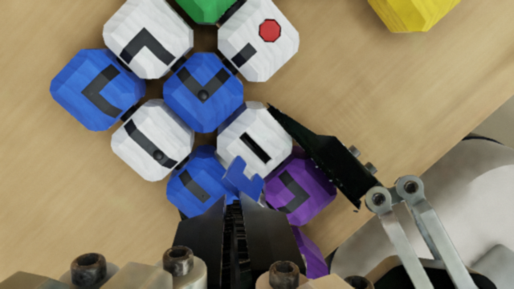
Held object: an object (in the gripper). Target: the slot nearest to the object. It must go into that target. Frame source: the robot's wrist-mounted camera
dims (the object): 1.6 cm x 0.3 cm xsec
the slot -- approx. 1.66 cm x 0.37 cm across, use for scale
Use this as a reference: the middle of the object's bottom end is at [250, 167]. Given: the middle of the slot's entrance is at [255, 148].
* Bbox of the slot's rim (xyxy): [238, 132, 271, 164]
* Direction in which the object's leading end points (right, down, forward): [0.18, -0.37, 0.91]
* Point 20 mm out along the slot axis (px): [259, 163]
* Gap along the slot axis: 8.1 mm
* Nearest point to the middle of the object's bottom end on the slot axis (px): [257, 154]
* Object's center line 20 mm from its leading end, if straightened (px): [253, 185]
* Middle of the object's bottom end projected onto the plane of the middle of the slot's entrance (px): [249, 161]

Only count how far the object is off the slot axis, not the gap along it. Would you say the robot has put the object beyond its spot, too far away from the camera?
Yes

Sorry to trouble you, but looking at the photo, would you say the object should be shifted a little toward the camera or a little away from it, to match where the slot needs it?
toward

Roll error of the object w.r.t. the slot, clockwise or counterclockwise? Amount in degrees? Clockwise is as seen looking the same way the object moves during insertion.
Counterclockwise, 1 degree

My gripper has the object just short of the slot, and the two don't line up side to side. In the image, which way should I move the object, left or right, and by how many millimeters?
Right, 4.0 mm

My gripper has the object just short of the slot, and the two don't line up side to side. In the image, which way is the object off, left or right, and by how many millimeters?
Left, 4.0 mm

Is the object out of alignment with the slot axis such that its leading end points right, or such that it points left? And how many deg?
Right, 16 degrees

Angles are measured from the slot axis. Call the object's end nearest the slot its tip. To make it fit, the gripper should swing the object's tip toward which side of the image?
Left
